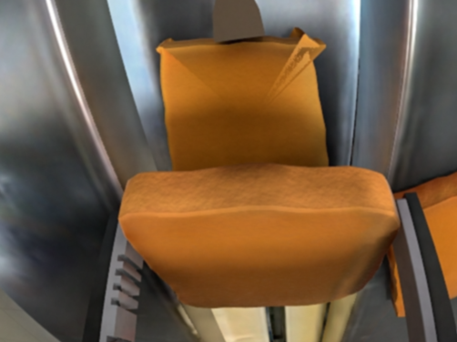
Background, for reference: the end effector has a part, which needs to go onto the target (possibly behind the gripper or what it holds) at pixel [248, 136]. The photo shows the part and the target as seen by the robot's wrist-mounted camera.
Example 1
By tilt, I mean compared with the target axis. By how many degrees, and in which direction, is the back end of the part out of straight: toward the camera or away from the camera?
16°, away from the camera

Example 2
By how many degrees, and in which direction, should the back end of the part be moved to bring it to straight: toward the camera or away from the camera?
16°, toward the camera

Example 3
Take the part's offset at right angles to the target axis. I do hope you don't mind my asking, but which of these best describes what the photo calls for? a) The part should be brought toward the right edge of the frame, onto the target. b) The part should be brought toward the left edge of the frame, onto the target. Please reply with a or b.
b

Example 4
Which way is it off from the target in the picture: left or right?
Right

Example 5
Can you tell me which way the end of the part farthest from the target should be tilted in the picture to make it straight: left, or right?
Right

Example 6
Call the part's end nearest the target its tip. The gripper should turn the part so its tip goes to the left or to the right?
So the tip goes to the left.

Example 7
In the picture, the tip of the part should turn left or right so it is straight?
left

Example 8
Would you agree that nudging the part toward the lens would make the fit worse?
No

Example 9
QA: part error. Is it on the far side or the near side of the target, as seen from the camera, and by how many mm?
Far side, 26.3 mm
